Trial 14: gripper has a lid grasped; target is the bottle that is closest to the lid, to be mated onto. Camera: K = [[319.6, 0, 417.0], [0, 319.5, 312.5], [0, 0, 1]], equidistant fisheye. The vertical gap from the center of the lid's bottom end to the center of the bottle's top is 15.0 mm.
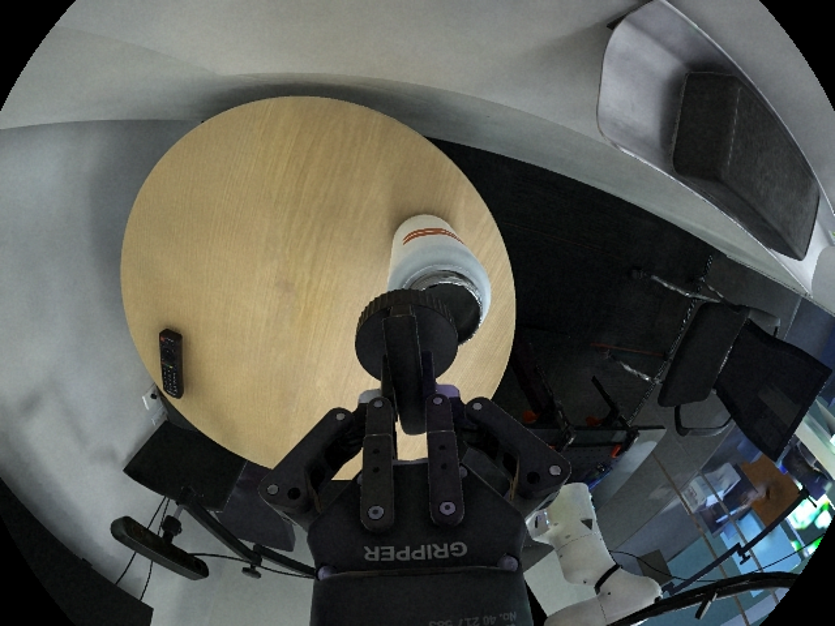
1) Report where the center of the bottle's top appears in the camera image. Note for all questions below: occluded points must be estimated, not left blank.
[444, 317]
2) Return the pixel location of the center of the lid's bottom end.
[405, 331]
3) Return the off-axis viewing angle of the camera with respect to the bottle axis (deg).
27°
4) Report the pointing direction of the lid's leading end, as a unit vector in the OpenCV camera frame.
[-0.06, -0.52, 0.86]
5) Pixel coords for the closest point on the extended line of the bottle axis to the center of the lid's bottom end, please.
[447, 326]
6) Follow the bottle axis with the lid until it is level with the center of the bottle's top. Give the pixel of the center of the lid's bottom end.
[405, 322]
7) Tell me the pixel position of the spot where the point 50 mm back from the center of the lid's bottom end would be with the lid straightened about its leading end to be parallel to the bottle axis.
[407, 374]
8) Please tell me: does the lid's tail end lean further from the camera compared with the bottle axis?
Yes
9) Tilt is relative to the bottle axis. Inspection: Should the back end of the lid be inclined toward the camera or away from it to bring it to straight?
The back end should be inclined 6° toward the camera.
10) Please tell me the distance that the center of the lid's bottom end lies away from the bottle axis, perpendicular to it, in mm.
29.2 mm
